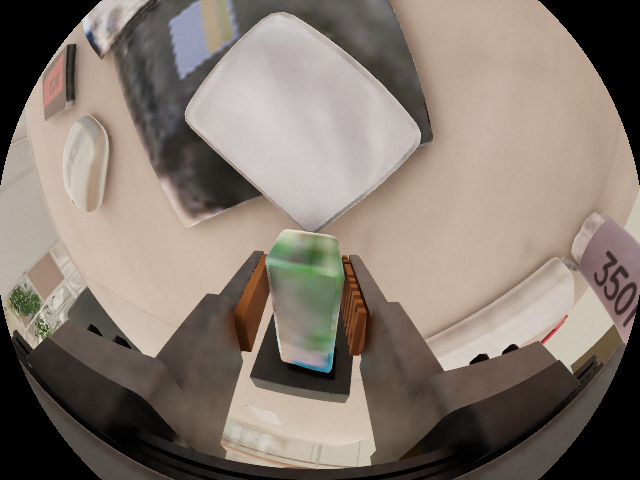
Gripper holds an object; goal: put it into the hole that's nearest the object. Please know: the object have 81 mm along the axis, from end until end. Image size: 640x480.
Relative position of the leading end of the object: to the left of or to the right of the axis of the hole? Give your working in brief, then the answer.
Leading end at [308, 353], hole at [313, 360]
Gap along the axis ≈ 10.9 mm
Pushed straight in, it lands at [308, 360]
Its miss has a component of 4.8 px to the left
Scale that way ≈ 1.54 px/mm
Offset = 4.8 / 1.54 = 3.1 mm
=> left
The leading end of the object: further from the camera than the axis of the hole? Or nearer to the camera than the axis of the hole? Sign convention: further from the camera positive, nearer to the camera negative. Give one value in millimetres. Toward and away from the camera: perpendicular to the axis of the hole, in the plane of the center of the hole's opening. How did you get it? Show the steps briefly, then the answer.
Leading end at [308, 353], hole at [313, 360]
Gap along the axis ≈ 10.9 mm
Pushed straight in, it lands at [308, 360]
Its miss has a component of 0.4 px nearer to the camera
Scale that way ≈ 1.34 px/mm
Offset = 0.4 / 1.34 = 0.3 mm
=> -0.3
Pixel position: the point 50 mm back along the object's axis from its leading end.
[307, 301]
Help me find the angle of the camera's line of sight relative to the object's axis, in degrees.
27°
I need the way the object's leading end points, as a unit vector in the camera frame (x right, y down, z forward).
[-0.03, 0.83, 0.55]
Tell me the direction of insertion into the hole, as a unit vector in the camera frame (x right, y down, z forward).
[-0.03, 0.82, 0.57]
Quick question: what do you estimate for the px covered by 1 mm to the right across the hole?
1.5
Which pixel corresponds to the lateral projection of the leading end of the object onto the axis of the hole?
[313, 353]
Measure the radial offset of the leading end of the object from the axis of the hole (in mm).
3.1 mm
